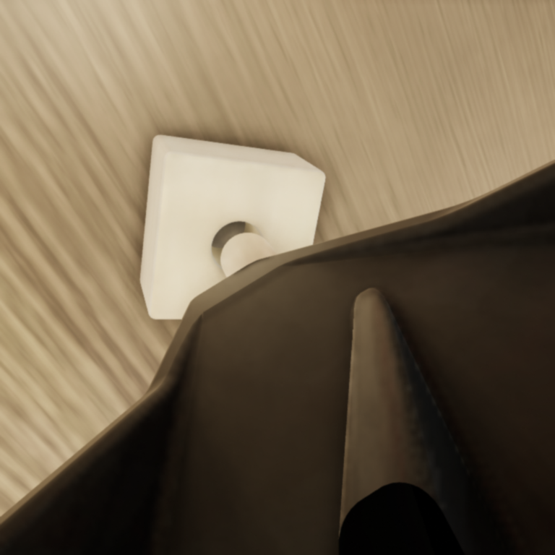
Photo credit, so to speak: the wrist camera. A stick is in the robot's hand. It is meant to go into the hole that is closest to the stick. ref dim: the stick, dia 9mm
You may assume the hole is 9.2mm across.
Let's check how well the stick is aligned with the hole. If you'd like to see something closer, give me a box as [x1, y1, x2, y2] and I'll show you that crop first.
[190, 170, 310, 290]
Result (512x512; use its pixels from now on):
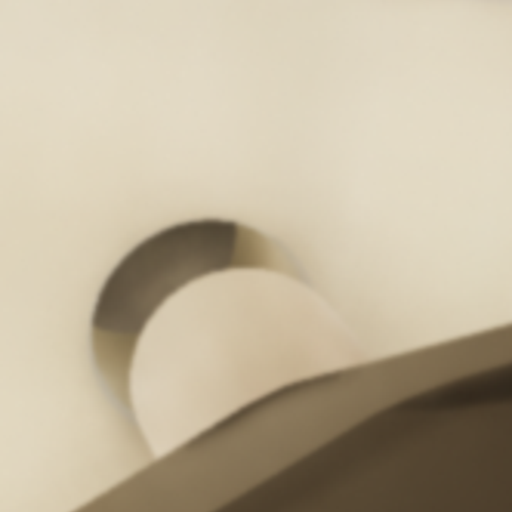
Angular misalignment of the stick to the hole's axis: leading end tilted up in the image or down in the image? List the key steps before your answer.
Leading end at (239, 373)
10 mm back along its center line: (293, 451)
If it were straight, that would be at (307, 469)
The difference has a component of 18.8 px up in the image
At about 24.98 px/mm, that's 18.8 / 24.98 = 0.8 mm
Its tail end leans asin(0.8 / 10) = 5° that way, so its leading end points down in the image
So: down
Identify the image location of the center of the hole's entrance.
(206, 333)
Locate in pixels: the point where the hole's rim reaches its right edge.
(316, 321)
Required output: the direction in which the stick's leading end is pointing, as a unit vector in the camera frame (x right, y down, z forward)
[-0.24, -0.32, 0.92]
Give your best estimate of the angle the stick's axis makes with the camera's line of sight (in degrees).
20°
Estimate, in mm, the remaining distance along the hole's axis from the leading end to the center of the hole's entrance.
4.5 mm
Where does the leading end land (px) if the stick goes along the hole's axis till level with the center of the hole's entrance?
(212, 336)
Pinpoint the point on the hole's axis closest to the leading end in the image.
(233, 371)
